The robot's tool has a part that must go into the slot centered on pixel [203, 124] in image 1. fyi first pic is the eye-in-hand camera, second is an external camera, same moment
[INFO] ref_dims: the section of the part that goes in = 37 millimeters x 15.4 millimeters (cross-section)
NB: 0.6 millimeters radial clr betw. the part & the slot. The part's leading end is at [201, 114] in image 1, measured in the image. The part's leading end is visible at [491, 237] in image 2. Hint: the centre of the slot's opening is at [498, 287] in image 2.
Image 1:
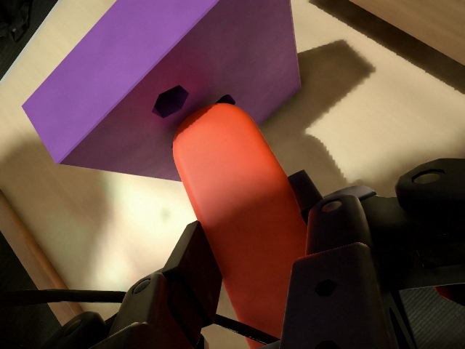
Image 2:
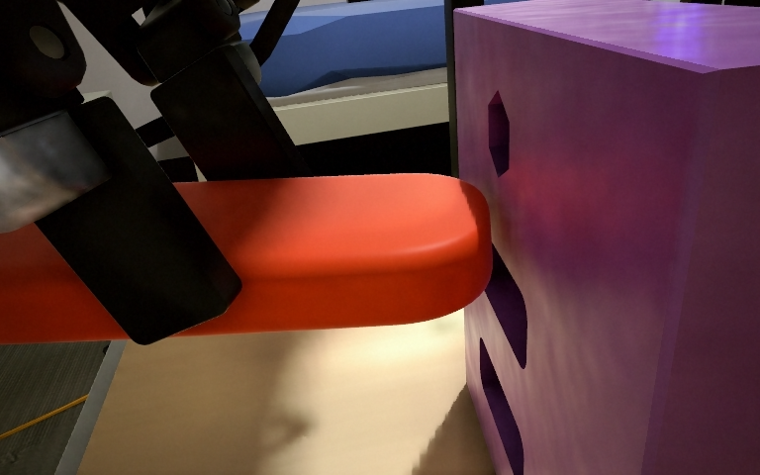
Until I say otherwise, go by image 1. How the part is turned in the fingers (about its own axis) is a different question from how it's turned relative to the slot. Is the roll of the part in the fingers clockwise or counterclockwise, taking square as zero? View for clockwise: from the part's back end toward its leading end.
Clockwise
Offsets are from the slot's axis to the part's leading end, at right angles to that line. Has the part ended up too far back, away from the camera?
No
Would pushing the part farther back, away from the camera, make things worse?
No
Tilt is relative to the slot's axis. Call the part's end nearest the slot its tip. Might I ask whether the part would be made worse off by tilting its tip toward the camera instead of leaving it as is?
Yes
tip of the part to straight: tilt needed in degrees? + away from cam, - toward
+3°
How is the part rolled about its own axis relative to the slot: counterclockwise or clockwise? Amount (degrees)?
Clockwise, 4 degrees
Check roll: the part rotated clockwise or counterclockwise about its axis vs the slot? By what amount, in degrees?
Clockwise, 4 degrees
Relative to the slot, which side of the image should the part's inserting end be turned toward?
Left
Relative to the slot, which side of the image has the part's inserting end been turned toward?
Right
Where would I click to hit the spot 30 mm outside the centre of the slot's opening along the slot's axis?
[241, 170]
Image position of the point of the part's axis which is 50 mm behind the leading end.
[252, 217]
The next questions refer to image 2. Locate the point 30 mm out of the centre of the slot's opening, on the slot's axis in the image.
[355, 304]
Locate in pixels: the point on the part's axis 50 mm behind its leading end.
[247, 248]
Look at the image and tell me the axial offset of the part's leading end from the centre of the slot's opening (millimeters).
2 mm
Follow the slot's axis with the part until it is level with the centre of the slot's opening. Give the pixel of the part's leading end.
[503, 235]
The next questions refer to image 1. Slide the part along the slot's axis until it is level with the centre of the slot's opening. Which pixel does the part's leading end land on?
[198, 110]
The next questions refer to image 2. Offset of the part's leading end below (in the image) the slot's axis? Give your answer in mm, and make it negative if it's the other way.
-10
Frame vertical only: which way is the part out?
Toward the top
